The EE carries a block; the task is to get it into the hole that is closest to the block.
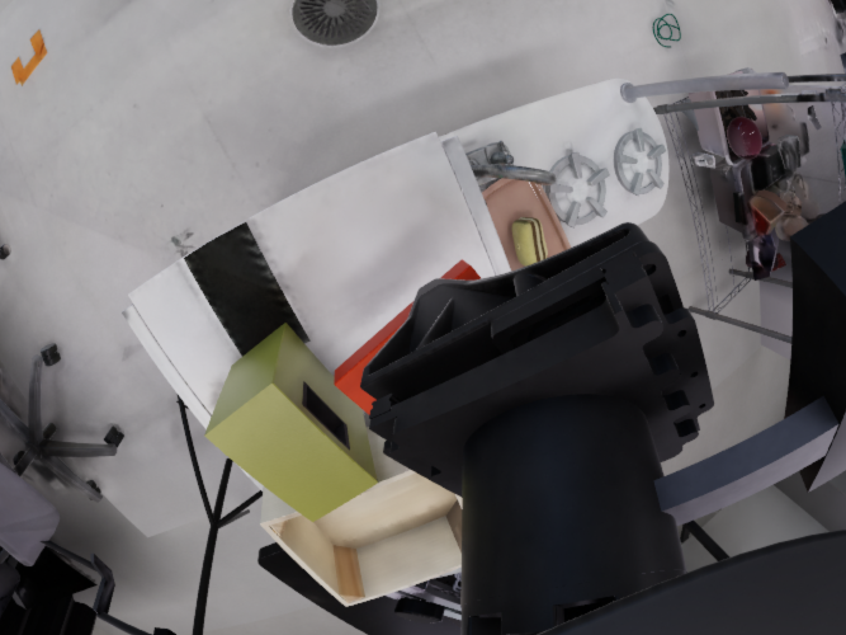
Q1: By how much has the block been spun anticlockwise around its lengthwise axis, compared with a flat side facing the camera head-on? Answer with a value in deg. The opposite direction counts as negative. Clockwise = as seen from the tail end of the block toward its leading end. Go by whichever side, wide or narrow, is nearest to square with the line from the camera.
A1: 23.8

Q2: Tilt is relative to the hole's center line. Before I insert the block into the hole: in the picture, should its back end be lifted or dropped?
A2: Dropped

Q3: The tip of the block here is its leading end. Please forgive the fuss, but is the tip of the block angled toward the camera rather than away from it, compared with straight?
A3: No

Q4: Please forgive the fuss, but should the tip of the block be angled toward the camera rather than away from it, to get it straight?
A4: Yes

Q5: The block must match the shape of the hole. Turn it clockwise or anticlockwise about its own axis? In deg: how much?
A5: anticlockwise, 2.0°
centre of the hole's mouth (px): (326,415)
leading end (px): (351,393)
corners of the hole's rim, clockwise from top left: (307,386), (343,423), (346,445), (306,406)
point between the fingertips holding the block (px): (446,302)

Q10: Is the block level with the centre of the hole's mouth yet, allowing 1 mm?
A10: no
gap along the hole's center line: 19.3 mm
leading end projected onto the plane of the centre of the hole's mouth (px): (324,412)
